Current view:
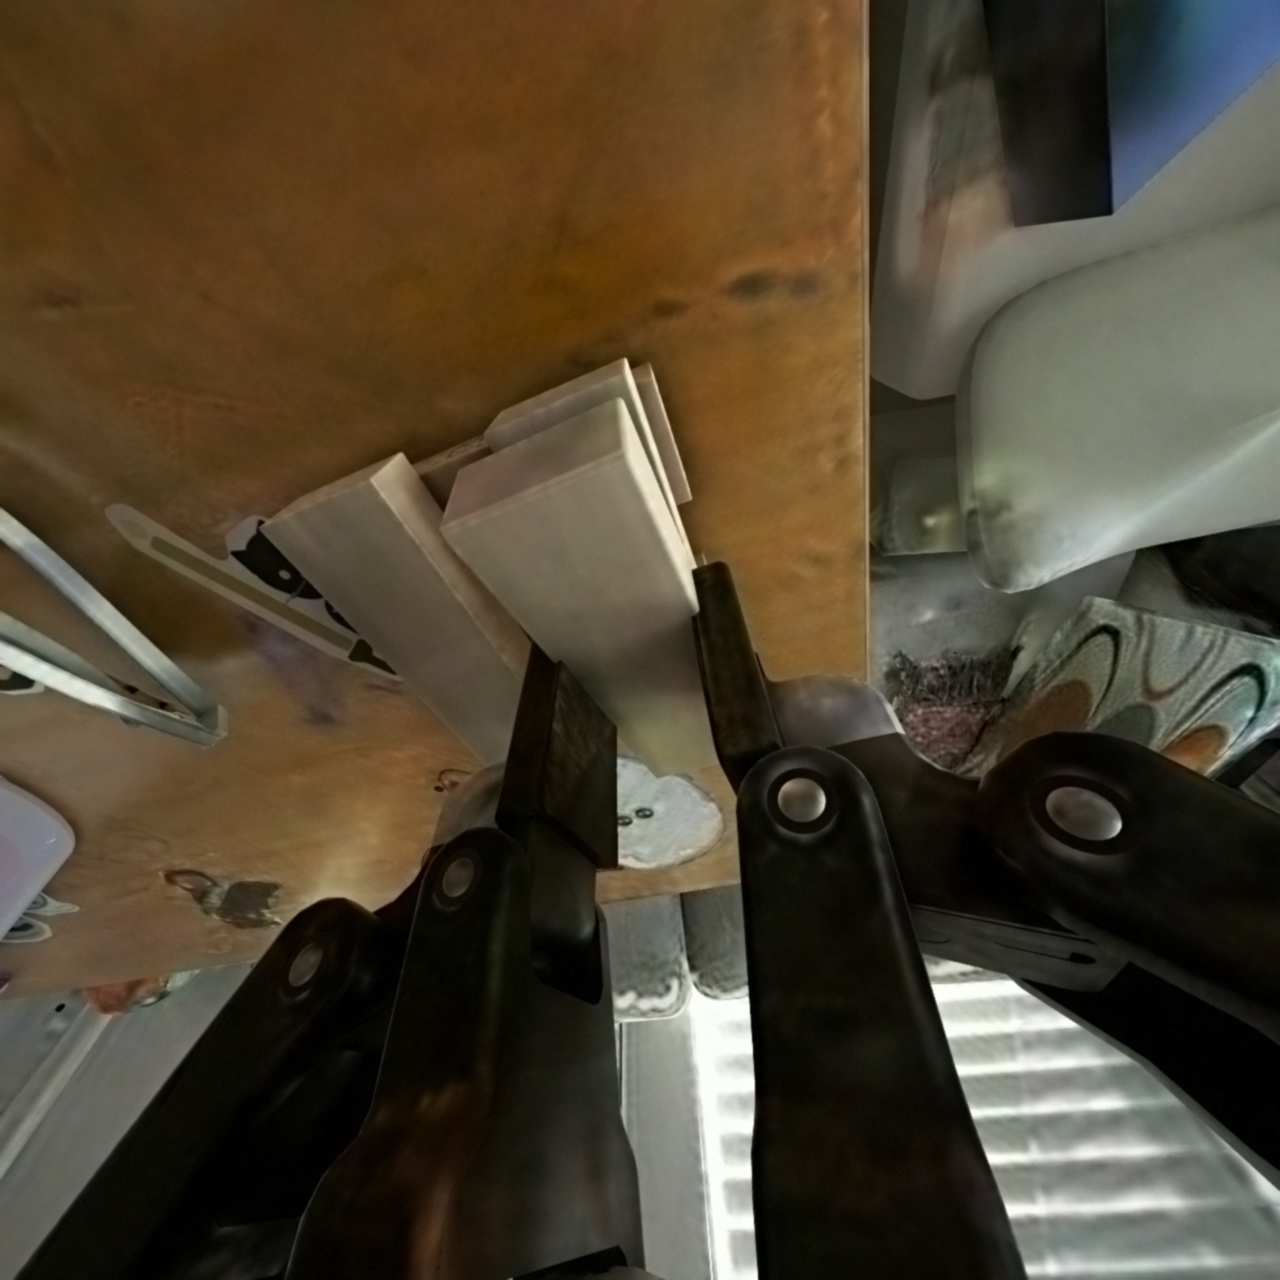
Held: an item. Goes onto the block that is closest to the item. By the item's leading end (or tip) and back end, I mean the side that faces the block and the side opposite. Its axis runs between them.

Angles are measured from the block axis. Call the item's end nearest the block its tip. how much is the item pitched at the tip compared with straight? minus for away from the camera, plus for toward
+10°
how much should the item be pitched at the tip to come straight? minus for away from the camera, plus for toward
-10°
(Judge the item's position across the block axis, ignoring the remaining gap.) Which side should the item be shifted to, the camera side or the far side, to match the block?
The far side, 0.6 mm.
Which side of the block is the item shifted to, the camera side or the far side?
The camera side, 0.6 mm.
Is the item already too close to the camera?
Yes
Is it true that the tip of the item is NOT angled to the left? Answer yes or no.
no
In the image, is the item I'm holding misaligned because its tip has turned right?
No
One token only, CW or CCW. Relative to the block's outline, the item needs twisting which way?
CW
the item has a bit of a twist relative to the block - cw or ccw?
ccw
